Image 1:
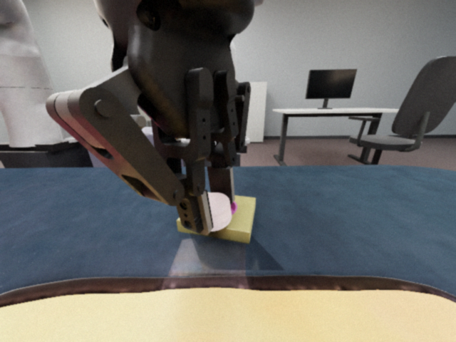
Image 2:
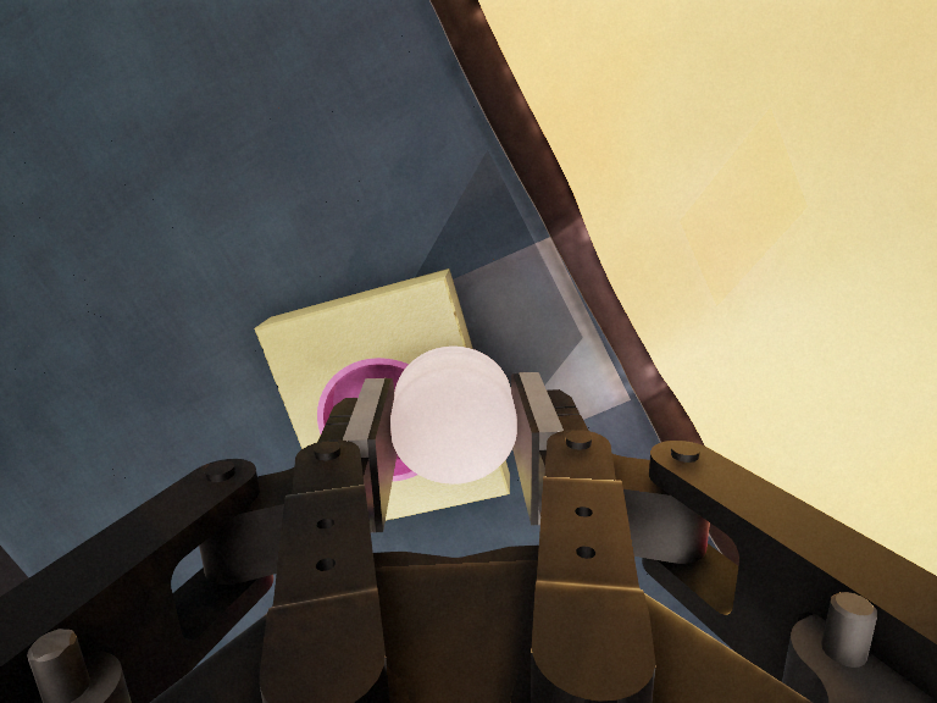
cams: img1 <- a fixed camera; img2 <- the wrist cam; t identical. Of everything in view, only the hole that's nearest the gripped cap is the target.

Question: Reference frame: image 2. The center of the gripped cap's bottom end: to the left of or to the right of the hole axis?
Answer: Right
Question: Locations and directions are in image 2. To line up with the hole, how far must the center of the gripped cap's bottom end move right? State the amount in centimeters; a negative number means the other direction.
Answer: -1.63
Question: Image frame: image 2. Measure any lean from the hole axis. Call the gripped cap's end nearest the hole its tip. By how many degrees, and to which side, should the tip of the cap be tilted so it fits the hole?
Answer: 6° to the right
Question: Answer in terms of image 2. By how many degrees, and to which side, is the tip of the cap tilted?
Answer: 6° to the left
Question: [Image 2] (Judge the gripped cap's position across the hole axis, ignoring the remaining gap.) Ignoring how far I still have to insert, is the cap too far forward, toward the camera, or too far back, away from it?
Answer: It's too far forward.
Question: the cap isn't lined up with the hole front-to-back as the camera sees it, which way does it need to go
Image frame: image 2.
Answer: back, away from the camera
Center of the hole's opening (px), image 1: [218, 206]
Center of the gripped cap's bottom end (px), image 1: [213, 217]
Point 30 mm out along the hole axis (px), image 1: [217, 179]
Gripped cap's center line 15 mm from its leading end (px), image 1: [211, 204]
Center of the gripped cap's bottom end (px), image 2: [453, 401]
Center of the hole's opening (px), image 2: [383, 421]
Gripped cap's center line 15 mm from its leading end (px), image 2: [453, 426]
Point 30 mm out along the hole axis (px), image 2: [358, 474]
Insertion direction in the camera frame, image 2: [0.06, -0.30, 0.95]
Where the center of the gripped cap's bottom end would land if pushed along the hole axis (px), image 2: [454, 397]
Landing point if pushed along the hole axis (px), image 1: [213, 220]
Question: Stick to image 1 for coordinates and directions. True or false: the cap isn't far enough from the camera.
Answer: True
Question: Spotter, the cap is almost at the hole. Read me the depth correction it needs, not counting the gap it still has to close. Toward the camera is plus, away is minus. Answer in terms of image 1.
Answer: -21.0 mm
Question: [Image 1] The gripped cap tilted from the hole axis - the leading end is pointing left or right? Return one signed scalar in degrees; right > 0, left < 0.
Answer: +5
